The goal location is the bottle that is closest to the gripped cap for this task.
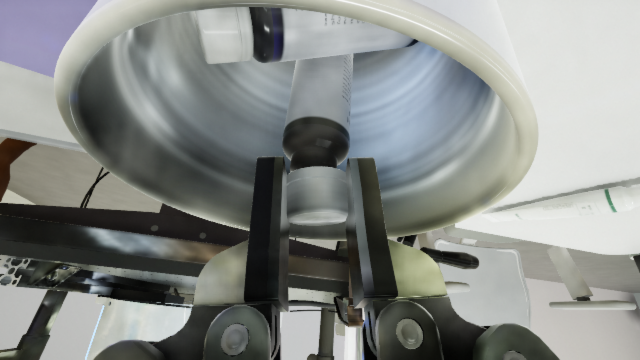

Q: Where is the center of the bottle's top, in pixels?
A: (312, 172)
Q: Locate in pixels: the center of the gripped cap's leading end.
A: (317, 179)
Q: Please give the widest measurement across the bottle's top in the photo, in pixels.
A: 47
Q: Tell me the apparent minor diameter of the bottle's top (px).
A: 22
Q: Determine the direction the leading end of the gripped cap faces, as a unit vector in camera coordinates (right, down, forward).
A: [-0.03, -0.93, 0.36]
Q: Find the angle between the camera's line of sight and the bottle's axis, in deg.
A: 62
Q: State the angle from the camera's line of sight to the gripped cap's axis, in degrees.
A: 69
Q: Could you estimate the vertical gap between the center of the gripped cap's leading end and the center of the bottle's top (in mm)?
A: 3.5
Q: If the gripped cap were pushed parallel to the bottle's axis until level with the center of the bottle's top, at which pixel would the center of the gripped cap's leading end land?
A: (317, 169)
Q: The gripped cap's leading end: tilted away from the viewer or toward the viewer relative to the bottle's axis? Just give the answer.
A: Toward
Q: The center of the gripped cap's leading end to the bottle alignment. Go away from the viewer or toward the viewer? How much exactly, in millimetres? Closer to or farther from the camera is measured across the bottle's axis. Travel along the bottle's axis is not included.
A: 1.9 mm away
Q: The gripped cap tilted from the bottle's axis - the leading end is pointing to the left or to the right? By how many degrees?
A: 7° left
